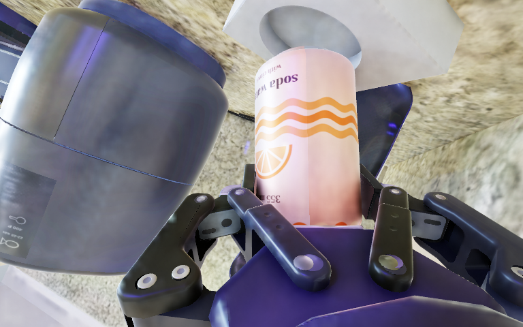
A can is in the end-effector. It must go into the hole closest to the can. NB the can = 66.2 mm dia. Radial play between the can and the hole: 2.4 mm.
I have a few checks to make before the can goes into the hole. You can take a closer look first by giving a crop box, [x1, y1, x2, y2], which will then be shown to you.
[80, 0, 400, 320]
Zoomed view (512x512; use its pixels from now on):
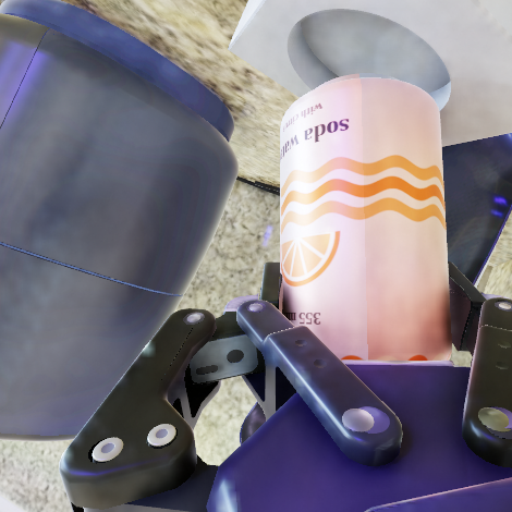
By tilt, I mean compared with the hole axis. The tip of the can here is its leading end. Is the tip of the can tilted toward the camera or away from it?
away
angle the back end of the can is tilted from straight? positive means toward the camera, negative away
+4°
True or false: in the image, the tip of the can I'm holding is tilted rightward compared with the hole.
False
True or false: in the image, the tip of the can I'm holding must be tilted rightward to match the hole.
True
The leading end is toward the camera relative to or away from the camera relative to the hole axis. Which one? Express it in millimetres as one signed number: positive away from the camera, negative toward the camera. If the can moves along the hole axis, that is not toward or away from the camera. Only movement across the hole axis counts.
5
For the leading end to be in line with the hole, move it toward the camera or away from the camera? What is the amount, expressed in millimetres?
toward, 5 mm
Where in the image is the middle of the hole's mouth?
(364, 76)
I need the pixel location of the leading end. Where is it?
(356, 105)
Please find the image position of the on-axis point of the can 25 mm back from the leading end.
(358, 160)
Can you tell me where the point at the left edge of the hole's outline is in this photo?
(287, 44)
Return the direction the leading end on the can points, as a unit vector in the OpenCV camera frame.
[0.00, -0.99, 0.13]
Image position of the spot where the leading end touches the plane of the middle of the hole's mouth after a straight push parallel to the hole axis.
(365, 83)
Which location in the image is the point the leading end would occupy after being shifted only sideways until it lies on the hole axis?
(356, 98)
